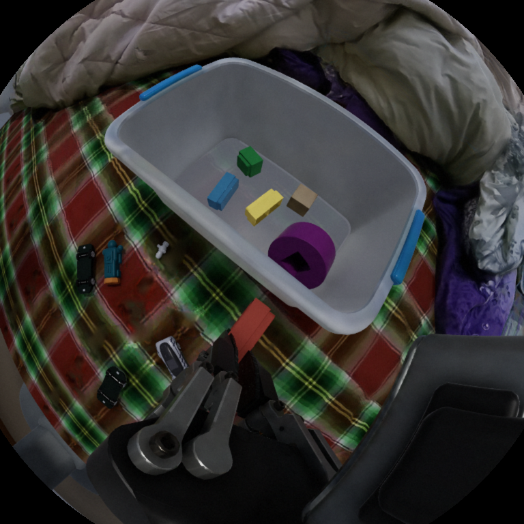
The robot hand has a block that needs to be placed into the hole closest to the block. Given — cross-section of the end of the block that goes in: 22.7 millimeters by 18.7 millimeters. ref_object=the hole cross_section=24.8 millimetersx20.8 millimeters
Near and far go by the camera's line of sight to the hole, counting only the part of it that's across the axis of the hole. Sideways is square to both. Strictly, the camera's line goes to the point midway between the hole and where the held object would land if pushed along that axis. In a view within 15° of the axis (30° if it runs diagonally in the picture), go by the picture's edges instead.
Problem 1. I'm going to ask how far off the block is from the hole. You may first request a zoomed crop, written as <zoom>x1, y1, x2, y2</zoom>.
<zoom>200, 210, 360, 370</zoom>
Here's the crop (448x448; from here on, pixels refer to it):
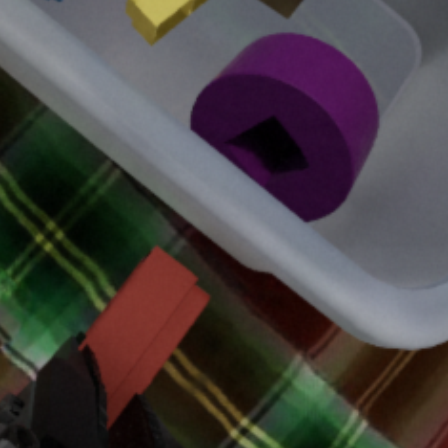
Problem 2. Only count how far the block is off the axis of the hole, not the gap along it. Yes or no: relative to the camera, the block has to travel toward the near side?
No
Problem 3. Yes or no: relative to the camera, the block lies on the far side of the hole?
No
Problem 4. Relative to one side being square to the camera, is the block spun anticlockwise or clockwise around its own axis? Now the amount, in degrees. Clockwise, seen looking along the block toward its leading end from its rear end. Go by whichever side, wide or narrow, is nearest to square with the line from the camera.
clockwise, 6 degrees
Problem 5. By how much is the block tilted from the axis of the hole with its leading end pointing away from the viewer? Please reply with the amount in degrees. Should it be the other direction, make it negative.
-19
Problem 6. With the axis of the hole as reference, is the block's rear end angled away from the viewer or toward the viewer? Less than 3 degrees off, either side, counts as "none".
away
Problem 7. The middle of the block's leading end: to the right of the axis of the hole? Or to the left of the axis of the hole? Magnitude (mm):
0.0 mm
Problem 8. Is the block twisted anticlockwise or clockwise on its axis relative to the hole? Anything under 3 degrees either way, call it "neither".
anticlockwise
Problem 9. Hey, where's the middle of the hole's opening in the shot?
[267, 153]
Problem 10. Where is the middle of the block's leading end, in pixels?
[177, 274]
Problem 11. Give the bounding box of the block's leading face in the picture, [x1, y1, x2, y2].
[143, 245, 213, 298]
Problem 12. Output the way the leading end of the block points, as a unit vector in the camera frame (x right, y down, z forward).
[0.58, -0.72, 0.38]
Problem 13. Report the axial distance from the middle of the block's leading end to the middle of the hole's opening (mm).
60.1 mm
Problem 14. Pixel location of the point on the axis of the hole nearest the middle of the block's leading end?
[172, 280]
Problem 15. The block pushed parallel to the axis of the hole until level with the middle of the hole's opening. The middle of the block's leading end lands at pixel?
[272, 146]
